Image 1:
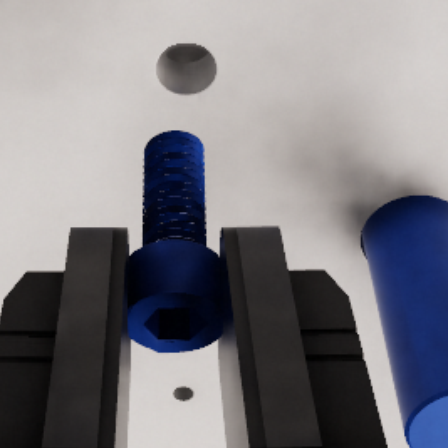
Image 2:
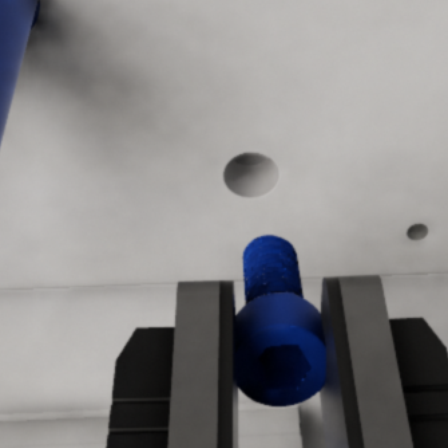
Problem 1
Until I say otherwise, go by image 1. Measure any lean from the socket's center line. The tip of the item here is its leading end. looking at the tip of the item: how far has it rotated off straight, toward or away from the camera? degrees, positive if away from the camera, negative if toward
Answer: -11°
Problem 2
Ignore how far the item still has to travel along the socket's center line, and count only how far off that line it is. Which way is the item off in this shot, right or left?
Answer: It's off to the left.
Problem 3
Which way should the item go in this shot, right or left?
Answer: It should go right.
